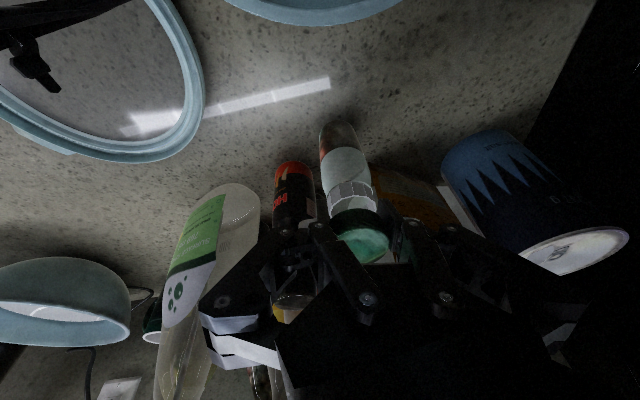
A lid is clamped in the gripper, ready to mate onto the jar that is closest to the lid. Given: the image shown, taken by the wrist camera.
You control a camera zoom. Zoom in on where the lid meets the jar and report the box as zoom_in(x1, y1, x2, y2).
zoom_in(300, 180, 400, 280)
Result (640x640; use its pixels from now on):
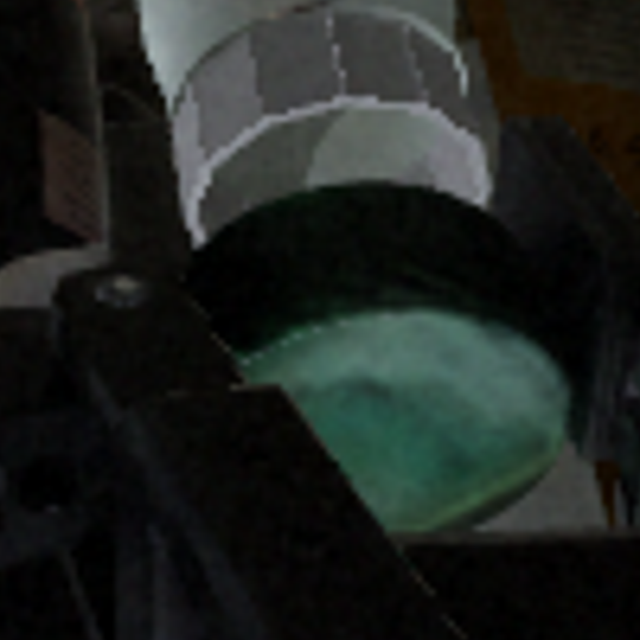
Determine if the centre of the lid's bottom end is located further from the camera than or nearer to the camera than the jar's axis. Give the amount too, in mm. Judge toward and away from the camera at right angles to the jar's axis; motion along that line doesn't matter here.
Nearer, 1.7 mm
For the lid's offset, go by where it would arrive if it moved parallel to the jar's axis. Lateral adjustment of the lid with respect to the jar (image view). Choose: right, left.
Right
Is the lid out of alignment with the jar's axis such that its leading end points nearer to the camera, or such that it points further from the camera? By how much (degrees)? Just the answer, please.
Further, 7 deg
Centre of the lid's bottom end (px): (346, 318)
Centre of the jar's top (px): (337, 203)
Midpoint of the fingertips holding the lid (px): (325, 188)
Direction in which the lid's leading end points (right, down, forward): [-0.05, -0.65, 0.76]
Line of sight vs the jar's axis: 51 deg
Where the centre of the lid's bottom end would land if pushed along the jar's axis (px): (321, 197)
